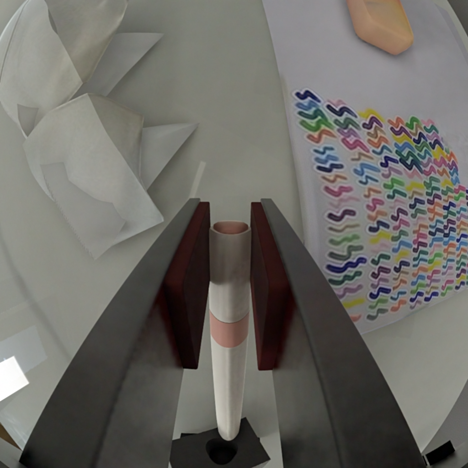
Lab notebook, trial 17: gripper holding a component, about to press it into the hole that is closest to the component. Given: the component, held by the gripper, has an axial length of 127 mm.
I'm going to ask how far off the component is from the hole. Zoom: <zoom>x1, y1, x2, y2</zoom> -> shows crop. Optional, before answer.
<zoom>170, 368, 270, 468</zoom>
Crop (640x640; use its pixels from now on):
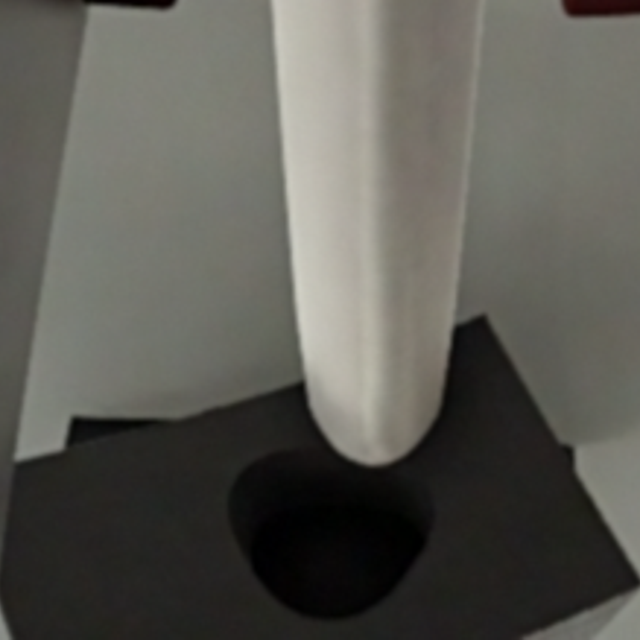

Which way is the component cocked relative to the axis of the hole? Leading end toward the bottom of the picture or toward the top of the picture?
Down

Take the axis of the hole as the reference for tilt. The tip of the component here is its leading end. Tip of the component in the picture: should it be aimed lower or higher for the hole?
higher

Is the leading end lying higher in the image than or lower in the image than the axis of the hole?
Higher

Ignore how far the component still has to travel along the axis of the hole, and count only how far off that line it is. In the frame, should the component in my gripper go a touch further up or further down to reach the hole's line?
down

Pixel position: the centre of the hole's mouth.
(330, 525)

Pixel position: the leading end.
(374, 410)

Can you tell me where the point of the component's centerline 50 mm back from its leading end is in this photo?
(376, 132)

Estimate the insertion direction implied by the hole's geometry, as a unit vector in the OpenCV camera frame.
[-0.01, 0.90, 0.43]

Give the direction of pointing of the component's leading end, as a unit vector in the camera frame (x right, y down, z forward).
[-0.02, 0.96, 0.28]

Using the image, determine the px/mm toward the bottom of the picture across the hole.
9.4

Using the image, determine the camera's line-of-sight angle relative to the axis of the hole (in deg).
11.6 degrees

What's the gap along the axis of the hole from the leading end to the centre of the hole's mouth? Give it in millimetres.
Unclear from nearly end-on: about 0 to 5 mm. A look from the side would settle it.

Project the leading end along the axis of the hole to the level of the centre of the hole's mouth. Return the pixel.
(374, 413)

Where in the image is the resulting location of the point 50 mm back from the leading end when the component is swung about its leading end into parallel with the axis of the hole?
(369, 223)

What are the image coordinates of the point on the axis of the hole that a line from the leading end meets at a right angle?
(329, 523)
